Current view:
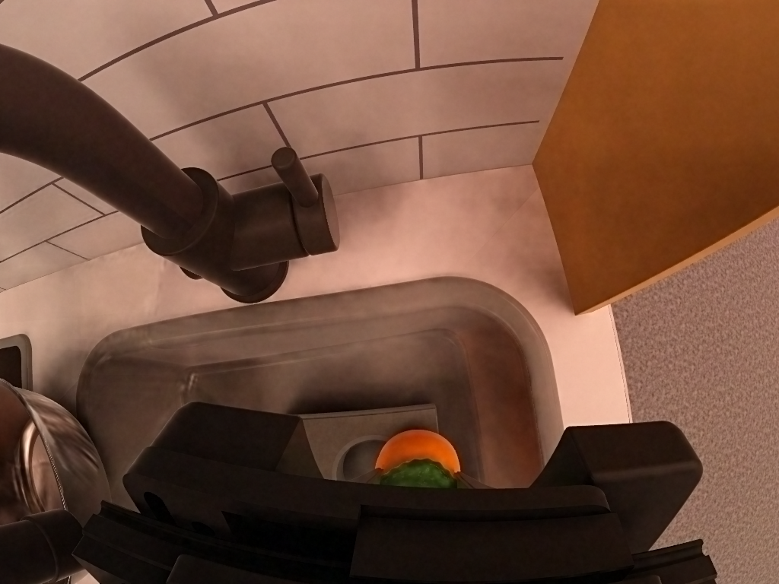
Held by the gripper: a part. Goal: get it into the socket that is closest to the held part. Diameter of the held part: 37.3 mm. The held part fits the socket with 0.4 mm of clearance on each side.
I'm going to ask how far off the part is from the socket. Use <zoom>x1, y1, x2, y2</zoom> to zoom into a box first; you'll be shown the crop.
<zoom>310, 314, 580, 584</zoom>
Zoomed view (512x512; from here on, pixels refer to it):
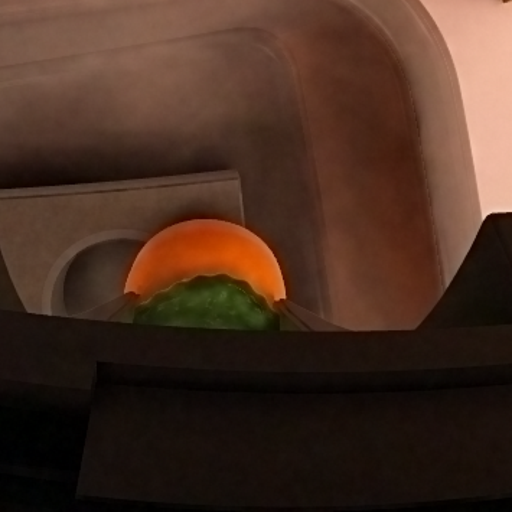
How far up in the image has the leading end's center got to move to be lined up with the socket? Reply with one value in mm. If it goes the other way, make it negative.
-7.4
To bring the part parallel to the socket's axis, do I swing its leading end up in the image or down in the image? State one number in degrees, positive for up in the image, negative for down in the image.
-6.0
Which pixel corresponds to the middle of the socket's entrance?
(124, 310)
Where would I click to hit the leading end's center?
(205, 289)
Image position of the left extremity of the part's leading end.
(129, 288)
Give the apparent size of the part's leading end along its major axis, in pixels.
152 px
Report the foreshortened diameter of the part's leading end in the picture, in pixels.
138 px
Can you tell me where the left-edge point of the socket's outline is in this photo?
(50, 306)
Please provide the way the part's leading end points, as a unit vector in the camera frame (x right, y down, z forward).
[0.09, 0.12, 0.99]
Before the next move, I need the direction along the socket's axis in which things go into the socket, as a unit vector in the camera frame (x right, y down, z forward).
[0.08, 0.22, 0.97]
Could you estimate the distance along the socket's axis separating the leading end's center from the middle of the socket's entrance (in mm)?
7.0 mm
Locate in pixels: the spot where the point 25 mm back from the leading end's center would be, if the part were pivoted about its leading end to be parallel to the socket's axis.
(203, 313)
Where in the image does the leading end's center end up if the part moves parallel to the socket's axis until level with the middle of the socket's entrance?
(206, 283)
